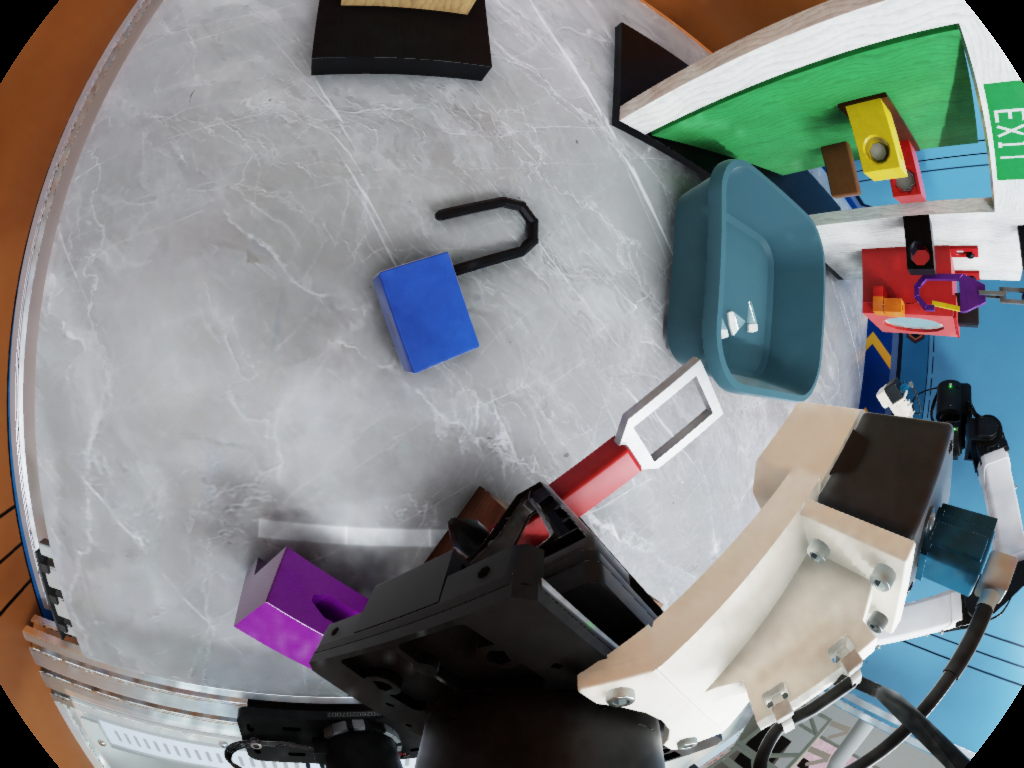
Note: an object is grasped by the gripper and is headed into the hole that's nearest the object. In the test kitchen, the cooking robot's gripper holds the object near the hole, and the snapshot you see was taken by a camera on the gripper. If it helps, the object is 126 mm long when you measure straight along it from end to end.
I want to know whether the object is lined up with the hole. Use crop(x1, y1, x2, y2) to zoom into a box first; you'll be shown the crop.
crop(300, 208, 860, 768)
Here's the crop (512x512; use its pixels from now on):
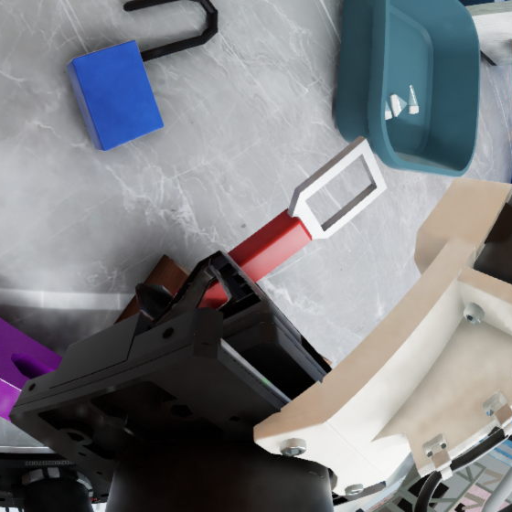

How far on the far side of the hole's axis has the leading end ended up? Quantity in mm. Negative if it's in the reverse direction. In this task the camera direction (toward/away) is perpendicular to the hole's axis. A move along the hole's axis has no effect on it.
0

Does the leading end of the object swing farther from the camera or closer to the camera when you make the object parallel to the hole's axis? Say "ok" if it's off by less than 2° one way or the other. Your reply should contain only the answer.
farther

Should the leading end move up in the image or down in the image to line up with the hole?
up

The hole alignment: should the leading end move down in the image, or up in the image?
up

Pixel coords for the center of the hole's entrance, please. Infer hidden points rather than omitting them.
(46, 376)

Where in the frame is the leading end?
(160, 322)

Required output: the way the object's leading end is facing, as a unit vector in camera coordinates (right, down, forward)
[-0.79, 0.61, 0.05]

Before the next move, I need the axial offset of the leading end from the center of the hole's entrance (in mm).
88

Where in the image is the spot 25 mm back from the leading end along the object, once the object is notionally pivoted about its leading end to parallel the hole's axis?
(201, 296)

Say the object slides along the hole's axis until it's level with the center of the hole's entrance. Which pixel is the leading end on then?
(52, 386)
